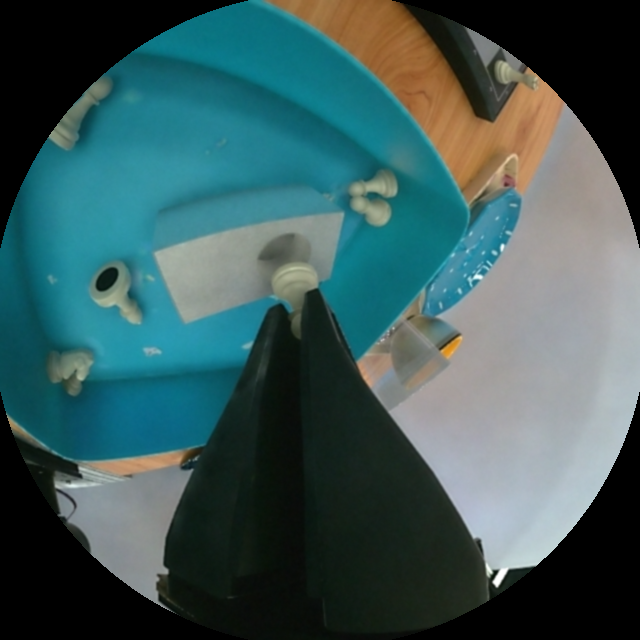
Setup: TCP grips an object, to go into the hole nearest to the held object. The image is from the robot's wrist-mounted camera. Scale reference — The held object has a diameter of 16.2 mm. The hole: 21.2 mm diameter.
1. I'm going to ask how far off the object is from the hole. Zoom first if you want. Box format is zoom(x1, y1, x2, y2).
zoom(210, 230, 360, 380)
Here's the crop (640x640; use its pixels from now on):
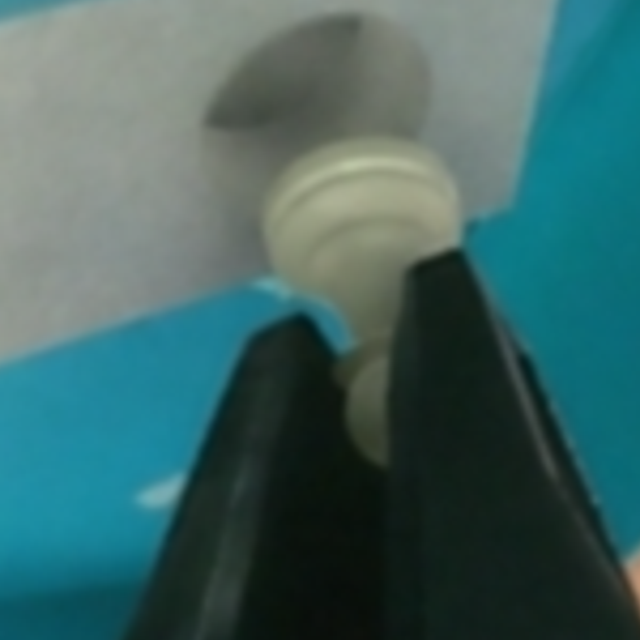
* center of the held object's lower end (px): (358, 204)
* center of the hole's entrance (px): (320, 122)
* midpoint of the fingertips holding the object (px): (444, 418)
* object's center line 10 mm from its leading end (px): (378, 298)
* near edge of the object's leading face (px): (318, 145)
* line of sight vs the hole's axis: 42.7°
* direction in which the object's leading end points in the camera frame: [-0.22, -0.84, 0.50]
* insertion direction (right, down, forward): [-0.49, -0.72, 0.49]
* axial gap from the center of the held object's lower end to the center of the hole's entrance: 5.6 mm
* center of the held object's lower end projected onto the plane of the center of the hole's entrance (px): (332, 166)
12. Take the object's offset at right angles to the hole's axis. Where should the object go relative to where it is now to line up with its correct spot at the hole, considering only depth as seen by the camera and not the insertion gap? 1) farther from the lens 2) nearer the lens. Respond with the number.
2
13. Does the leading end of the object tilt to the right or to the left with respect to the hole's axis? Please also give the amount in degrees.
16.6° right
